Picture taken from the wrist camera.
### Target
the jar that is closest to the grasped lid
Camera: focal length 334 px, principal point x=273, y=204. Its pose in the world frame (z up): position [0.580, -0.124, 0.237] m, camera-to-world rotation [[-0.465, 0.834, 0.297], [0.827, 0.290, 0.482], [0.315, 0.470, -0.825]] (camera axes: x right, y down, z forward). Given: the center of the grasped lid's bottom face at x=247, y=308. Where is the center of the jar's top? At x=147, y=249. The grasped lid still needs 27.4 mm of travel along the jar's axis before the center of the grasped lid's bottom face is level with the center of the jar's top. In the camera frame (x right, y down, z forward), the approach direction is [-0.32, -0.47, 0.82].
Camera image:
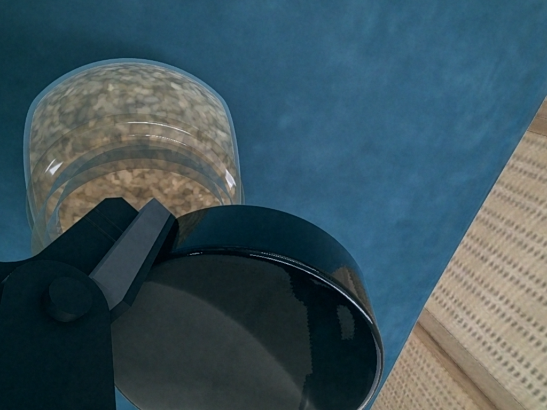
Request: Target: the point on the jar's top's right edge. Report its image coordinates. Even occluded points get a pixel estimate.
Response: x=242, y=230
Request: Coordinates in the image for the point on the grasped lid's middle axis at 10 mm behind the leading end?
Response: x=242, y=337
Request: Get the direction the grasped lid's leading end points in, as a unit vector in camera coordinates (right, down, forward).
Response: [0.07, -0.46, 0.89]
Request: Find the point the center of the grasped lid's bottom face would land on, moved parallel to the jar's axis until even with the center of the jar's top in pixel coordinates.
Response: x=227, y=251
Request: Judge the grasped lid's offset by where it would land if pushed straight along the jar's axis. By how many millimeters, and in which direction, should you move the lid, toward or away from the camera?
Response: 7 mm toward the camera
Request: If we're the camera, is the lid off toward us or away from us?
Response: away from us
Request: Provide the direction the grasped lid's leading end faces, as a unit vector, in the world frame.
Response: [-0.15, 0.35, -0.92]
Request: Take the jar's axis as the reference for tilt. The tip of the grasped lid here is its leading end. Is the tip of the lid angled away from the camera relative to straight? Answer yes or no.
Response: yes
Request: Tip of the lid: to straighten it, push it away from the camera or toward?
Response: Toward
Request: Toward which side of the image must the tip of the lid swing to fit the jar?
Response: Left
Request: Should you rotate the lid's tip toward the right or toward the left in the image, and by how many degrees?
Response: Toward the left, 22.2°
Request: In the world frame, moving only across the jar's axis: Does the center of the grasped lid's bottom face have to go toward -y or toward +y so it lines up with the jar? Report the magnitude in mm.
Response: 25 mm -y
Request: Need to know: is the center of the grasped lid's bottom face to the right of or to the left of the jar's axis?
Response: right
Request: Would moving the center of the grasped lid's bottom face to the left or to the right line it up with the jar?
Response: left
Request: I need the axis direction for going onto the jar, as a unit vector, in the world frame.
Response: [0.00, 0.00, -1.00]
